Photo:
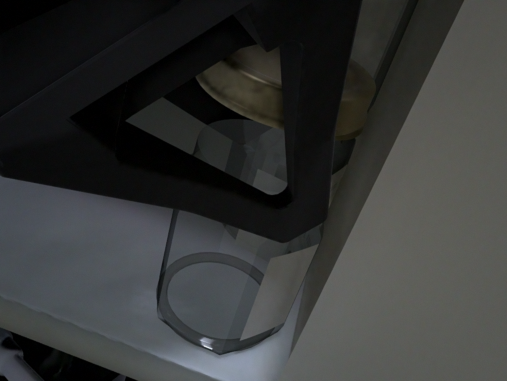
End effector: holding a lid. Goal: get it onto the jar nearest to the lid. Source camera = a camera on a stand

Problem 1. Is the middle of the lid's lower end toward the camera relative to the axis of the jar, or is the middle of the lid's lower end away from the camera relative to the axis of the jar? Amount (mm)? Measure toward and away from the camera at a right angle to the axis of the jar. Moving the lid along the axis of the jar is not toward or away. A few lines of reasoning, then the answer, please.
Bottom at [280, 89], jar at [265, 152]
Gap along the axis ≈ 21.2 mm
Pushed straight on, it lands at [260, 156]
Its miss has a component of 5.1 px toward the camera
Scale that way ≈ 1.59 px/mm
Offset = 5.1 / 1.59 = 3.2 mm
Answer: Toward, 3.2 mm

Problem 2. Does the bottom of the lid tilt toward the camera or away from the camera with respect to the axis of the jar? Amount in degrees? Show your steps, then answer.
If it were straight, the lid would be seen about 70° from end-on
It's seen about 69° from end-on
Its top leans 70 - 69 = 1° toward the camera, so its bottom points away from the camera
Answer: Away, 1°
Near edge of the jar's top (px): [254, 187]
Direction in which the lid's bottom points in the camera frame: [-0.26, 0.79, 0.55]
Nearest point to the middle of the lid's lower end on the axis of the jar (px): [285, 87]
